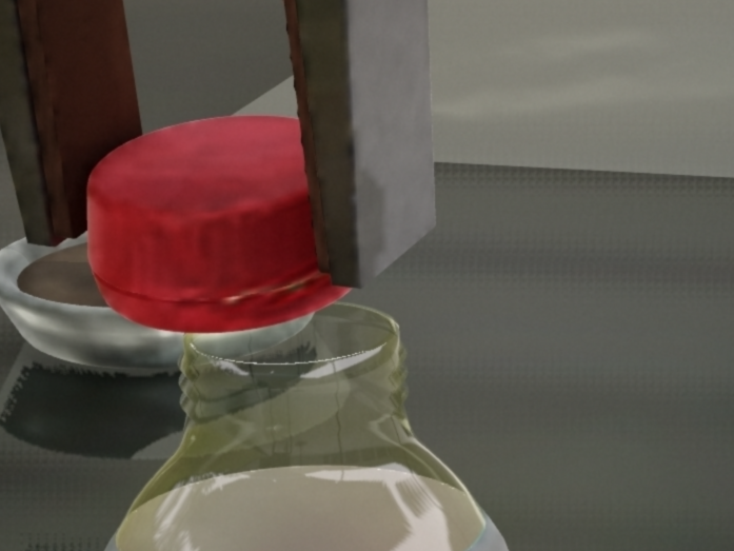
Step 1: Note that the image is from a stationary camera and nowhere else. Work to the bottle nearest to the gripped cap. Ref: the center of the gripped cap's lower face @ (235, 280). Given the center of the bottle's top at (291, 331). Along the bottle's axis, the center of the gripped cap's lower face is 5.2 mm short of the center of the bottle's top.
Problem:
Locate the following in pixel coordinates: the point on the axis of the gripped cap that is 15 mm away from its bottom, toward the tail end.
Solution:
(222, 181)

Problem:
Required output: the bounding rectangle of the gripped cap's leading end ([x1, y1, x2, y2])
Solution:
[101, 226, 369, 338]

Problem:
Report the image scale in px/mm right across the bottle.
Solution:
7.3

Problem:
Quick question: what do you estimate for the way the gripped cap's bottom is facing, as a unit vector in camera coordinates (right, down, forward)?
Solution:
[0.09, 0.91, 0.41]

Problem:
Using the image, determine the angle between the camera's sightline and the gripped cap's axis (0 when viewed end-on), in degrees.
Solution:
67°

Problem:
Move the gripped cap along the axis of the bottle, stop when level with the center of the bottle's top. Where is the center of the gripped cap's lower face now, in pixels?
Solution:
(237, 316)

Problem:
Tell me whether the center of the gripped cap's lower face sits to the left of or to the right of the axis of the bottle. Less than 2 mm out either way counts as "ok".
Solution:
left

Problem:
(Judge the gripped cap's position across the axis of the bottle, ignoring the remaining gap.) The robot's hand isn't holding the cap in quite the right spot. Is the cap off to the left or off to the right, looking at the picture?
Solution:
It's off to the left.

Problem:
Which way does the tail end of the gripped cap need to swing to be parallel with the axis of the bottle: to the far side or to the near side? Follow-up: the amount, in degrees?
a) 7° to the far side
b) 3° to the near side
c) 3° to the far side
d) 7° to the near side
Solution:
a

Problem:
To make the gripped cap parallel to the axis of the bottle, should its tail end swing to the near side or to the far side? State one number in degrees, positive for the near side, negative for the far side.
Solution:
-7

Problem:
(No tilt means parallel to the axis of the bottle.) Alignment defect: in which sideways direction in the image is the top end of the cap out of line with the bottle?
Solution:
Left

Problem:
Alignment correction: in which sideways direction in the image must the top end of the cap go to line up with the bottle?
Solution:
Right

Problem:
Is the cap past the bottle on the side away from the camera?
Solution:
Yes
